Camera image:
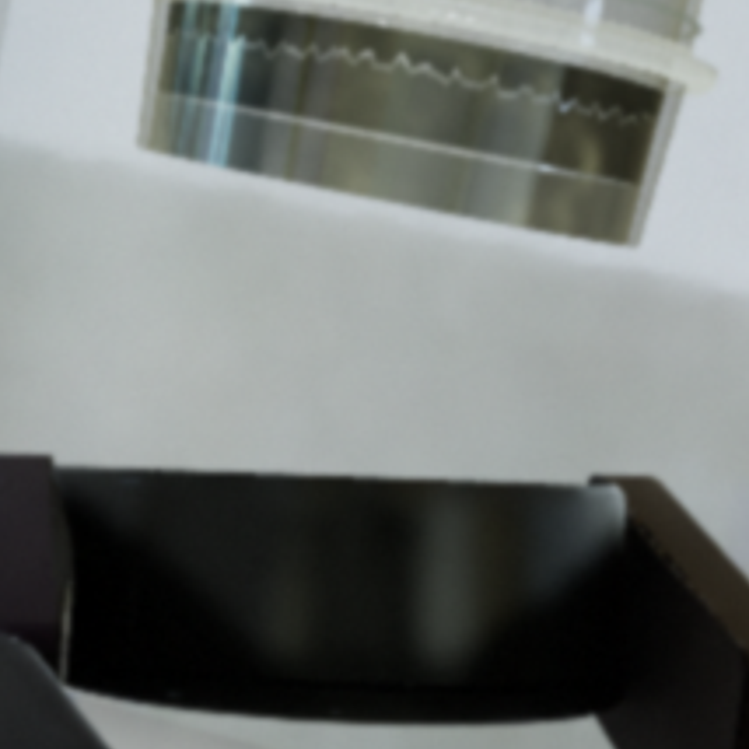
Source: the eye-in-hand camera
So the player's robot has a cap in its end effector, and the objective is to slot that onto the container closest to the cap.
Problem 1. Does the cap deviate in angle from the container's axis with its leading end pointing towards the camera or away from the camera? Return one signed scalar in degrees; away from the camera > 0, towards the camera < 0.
11
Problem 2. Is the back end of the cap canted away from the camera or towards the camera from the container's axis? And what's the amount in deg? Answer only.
11 deg towards
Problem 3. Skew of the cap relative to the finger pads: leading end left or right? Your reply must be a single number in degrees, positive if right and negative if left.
0
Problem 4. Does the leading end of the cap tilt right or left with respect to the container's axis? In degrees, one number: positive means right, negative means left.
-11
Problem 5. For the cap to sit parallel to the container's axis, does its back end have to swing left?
yes
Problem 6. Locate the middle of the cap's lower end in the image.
(326, 475)
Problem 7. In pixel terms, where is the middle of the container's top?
(381, 195)
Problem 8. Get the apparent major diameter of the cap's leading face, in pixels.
579
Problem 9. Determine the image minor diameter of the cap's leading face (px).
10
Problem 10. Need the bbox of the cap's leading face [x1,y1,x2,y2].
[44, 465, 623, 486]
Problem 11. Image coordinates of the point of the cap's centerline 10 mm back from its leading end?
(325, 581)
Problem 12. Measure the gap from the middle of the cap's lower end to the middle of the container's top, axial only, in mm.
27.5
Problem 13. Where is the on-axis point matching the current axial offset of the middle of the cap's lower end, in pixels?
(325, 470)
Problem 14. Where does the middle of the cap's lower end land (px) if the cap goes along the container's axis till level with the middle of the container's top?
(383, 196)
